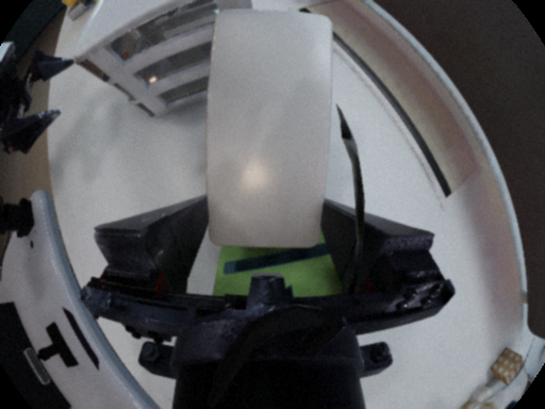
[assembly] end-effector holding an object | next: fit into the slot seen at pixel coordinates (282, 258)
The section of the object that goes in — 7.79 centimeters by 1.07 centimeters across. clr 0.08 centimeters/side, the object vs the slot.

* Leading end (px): [264, 245]
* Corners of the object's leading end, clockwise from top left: [216, 240], [311, 242], [314, 249], [213, 247]
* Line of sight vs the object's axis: 62°
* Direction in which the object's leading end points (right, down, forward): [-0.04, 0.95, 0.29]
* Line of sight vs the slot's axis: 47°
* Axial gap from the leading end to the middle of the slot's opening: 23 mm
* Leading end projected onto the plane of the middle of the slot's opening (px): [270, 267]
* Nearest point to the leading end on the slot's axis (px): [277, 236]
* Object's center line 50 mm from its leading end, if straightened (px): [246, 181]
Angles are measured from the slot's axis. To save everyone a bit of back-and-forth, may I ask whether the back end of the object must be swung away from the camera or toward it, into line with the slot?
Toward
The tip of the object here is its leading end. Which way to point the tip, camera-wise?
Away from the camera.
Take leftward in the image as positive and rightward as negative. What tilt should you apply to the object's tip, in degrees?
-15°
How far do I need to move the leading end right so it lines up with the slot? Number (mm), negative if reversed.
11
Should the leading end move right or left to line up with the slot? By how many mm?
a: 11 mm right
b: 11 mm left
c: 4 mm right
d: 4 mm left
a
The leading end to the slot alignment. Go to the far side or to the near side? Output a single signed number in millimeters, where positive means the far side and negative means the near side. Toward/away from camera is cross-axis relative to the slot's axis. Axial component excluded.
7
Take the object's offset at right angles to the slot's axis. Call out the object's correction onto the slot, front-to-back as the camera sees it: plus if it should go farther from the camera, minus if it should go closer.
+7 mm
